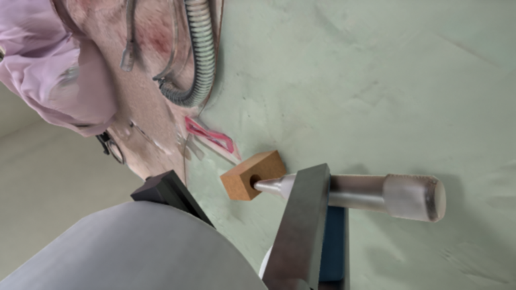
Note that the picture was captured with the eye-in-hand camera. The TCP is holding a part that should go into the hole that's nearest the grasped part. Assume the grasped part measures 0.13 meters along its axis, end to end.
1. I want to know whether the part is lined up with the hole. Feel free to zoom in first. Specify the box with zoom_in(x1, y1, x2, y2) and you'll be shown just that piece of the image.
zoom_in(210, 120, 310, 220)
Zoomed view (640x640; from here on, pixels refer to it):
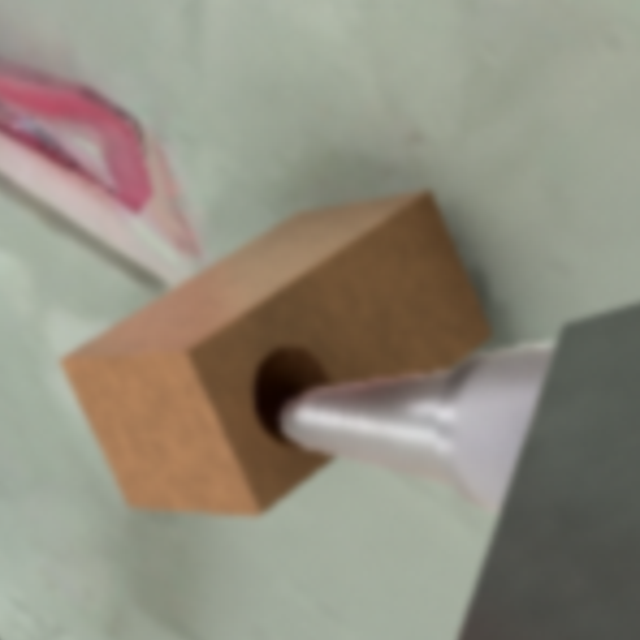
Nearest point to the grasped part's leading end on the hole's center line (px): (298, 395)
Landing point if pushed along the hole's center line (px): (289, 419)
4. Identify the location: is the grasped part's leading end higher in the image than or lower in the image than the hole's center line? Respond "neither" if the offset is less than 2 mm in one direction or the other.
Lower
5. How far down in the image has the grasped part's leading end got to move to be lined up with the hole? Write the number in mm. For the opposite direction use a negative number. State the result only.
-3.0
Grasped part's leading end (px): (294, 419)
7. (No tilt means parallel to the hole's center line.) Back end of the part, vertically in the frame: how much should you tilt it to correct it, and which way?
3°, up
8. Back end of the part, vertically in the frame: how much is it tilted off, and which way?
3°, down
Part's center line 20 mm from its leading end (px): (397, 426)
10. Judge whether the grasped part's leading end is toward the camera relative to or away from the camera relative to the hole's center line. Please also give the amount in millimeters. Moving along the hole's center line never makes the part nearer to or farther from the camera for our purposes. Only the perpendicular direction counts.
Toward, 0.6 mm
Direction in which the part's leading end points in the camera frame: [-0.63, 0.08, 0.77]
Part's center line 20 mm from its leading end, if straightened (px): (396, 418)
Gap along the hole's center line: 1.2 mm
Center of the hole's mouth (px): (292, 395)
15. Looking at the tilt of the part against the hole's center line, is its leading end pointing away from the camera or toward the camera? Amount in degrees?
Toward, 1 degree
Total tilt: 3 degrees
